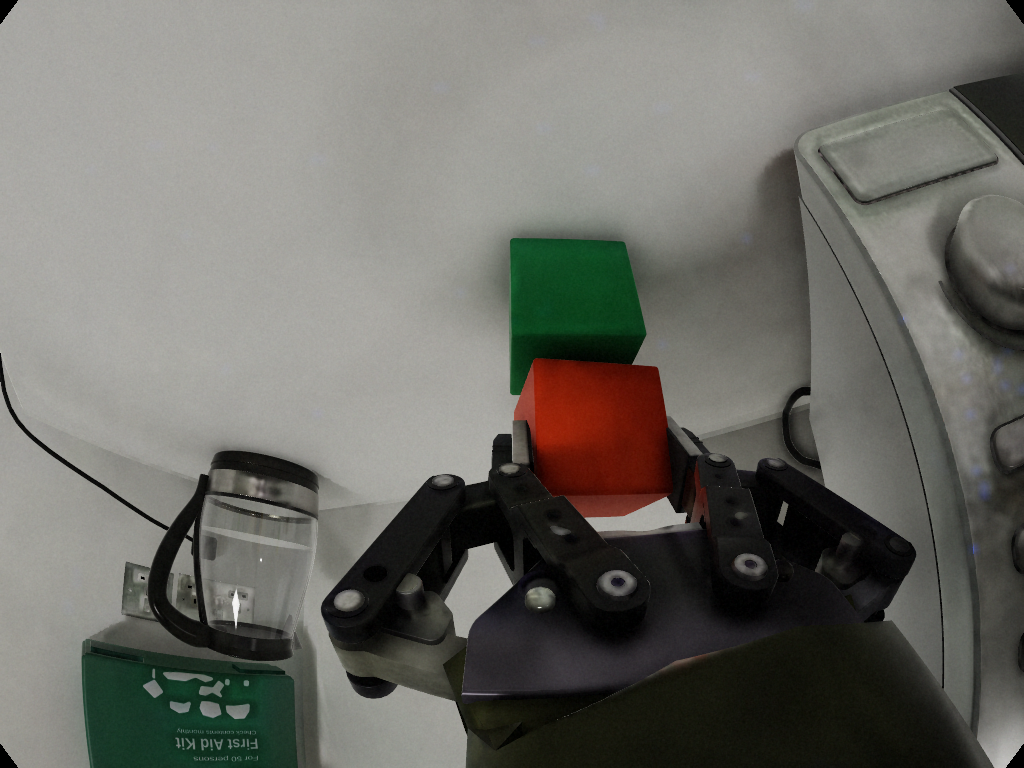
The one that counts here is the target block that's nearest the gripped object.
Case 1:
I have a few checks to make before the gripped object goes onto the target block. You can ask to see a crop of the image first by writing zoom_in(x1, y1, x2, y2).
zoom_in(430, 240, 740, 550)
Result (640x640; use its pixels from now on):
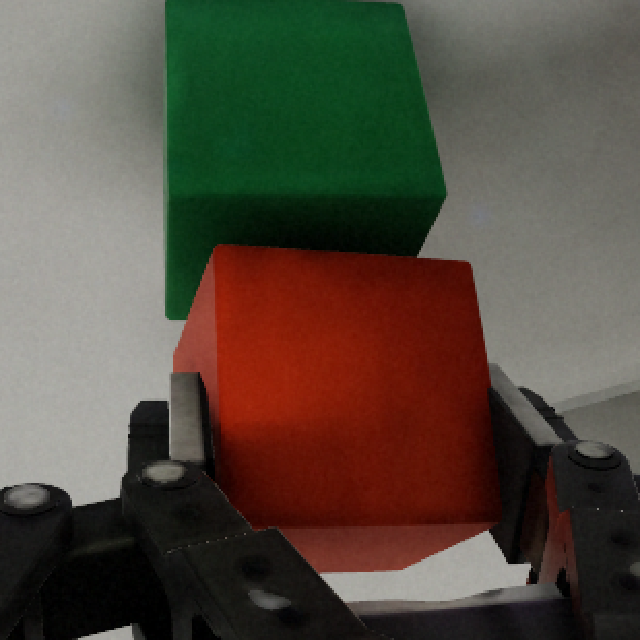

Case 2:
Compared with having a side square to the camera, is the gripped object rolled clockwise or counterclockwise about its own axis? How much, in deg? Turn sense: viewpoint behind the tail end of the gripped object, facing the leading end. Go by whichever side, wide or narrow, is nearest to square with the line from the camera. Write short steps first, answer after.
Across its leading end, its midline runs from (190, 302) to (423, 315)
Square to the camera, that would run from (190, 320) to (432, 298)
So it's rolled about 19° clockwise
So: clockwise, 19°

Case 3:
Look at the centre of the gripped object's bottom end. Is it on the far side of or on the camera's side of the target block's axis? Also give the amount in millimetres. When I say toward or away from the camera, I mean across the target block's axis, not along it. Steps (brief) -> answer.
Leading end at (311, 309), target block at (293, 266)
Gap along the axis ≈ 4.6 mm
Pushed straight on, it lands at (309, 289)
Its miss has a component of 24.5 px away from the camera
Scale that way ≈ 2.38 px/mm
Offset = 24.5 / 2.38 = 10.3 mm
So: far side, 10.3 mm

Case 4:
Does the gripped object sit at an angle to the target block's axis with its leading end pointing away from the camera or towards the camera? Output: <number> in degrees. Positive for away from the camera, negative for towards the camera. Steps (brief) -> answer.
If it were straight, the gripped object would be seen about 64° from end-on
It's seen about 65° from end-on
Its tail end leans 65 - 64 = 1° away from the camera, so its leading end points towards the camera
So: -1

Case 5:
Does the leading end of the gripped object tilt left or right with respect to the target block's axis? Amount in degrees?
0°

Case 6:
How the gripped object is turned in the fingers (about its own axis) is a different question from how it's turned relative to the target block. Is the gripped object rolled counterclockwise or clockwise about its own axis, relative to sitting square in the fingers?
clockwise

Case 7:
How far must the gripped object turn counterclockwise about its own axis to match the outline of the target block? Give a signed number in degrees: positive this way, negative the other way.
7

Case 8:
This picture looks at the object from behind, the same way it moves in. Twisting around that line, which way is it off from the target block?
Clockwise.

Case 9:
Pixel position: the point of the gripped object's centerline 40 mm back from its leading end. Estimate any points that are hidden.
(326, 503)

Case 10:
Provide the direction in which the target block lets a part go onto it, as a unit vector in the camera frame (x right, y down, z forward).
[-0.01, -0.89, 0.46]

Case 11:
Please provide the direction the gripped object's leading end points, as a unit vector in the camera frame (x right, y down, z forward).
[-0.01, -0.89, 0.45]

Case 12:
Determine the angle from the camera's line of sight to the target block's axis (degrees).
61°

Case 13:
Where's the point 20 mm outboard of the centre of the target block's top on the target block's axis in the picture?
(302, 360)
